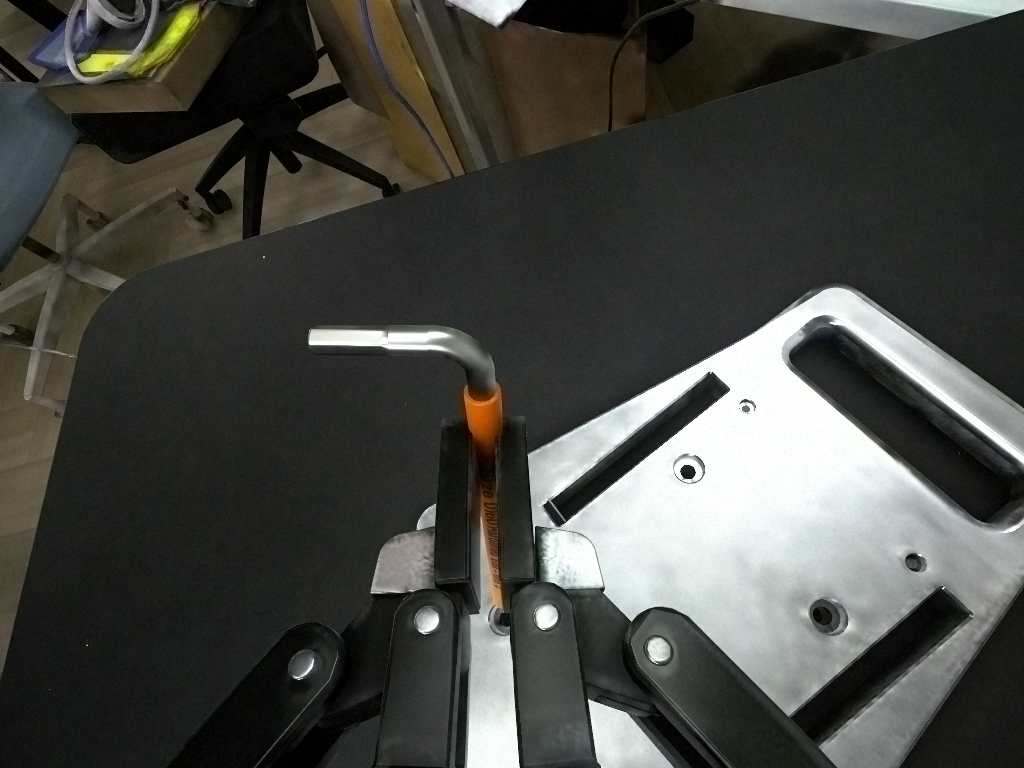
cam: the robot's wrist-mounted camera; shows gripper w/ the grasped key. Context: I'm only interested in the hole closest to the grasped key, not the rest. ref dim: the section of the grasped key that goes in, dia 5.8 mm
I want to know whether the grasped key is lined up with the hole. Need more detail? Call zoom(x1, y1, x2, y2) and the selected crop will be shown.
zoom(470, 560, 570, 660)
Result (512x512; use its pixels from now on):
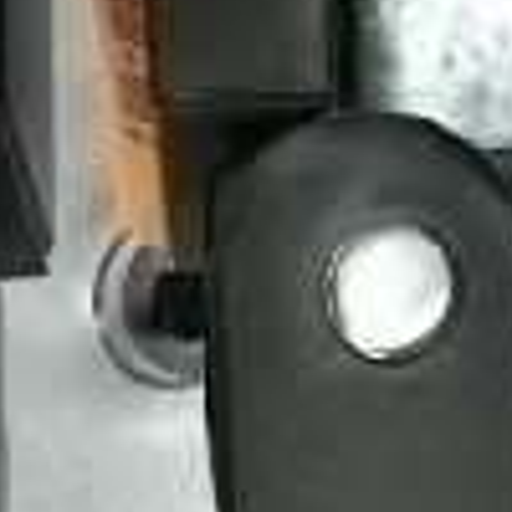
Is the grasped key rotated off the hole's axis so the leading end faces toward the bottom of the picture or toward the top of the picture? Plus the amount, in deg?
Can't tell exactly from this view: somewhere between 5.0° down and 71.0° down. A closer look or another angle would help.
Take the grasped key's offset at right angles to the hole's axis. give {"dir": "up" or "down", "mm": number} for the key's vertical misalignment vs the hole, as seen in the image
{"dir": "up", "mm": 4}
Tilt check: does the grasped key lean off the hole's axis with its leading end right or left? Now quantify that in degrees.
Can't tell exactly from this view: somewhere between 46.0° left and 20.0° right. I'd look again from closer, or from another side.
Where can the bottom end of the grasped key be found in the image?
[173, 244]
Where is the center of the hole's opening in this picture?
[170, 300]
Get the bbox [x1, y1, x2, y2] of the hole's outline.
[99, 221, 240, 382]
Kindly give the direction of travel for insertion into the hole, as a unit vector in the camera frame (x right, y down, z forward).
[0.24, 0.37, 0.90]
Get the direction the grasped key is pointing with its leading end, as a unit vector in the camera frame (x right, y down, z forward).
[0.02, 0.64, 0.77]
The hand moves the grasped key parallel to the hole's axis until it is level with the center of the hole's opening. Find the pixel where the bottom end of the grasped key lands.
[182, 244]
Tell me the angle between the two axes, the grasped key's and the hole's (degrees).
21.2
